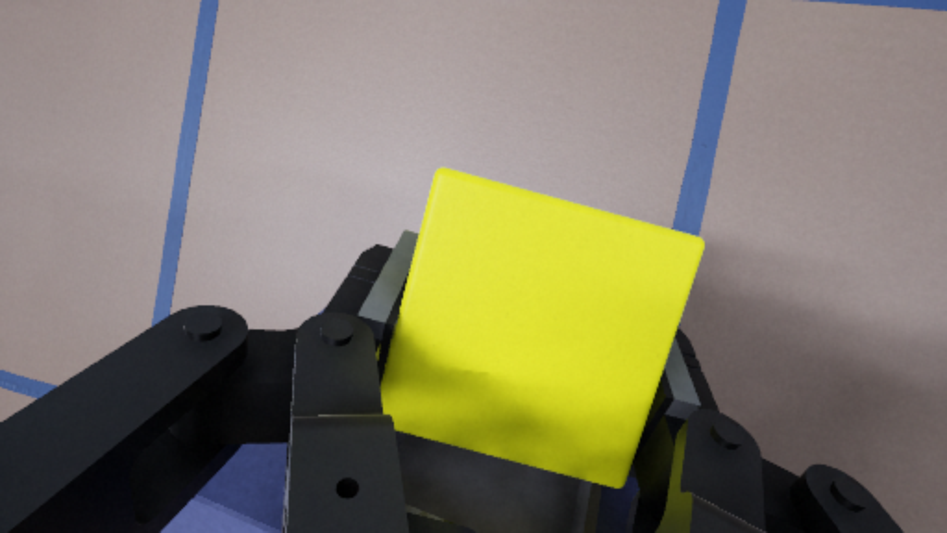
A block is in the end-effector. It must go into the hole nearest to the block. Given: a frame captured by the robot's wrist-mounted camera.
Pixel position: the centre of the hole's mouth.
(487, 428)
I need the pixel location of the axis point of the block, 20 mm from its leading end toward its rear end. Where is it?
(518, 324)
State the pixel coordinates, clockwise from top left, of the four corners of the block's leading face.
(408, 346), (576, 391), (624, 493), (369, 426)
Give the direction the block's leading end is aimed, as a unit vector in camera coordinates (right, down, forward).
[-0.26, 0.96, 0.14]
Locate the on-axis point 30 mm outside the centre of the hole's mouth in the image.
(504, 333)
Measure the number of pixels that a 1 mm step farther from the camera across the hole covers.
2.9
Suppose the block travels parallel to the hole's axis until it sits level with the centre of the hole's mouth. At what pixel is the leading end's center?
(487, 445)
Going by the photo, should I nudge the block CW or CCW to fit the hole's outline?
Nudge it 14° CW.
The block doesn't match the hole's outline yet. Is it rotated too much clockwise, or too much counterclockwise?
It's rotated too much counterclockwise.
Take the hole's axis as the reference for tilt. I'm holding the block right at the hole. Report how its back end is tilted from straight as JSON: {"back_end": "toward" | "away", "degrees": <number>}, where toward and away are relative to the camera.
{"back_end": "away", "degrees": 22}
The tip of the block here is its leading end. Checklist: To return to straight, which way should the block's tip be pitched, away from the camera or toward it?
The tip should be pitched 22° away from the camera.
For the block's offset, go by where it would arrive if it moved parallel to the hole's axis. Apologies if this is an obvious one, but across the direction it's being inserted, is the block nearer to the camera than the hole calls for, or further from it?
nearer
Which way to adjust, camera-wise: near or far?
Far.
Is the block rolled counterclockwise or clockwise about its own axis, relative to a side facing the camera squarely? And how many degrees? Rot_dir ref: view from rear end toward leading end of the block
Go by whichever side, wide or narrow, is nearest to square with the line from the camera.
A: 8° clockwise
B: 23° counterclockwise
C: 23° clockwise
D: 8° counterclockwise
D
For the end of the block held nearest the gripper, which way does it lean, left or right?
right
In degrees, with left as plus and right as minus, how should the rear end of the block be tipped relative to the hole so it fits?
+5°
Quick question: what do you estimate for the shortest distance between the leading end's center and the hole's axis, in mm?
5.5
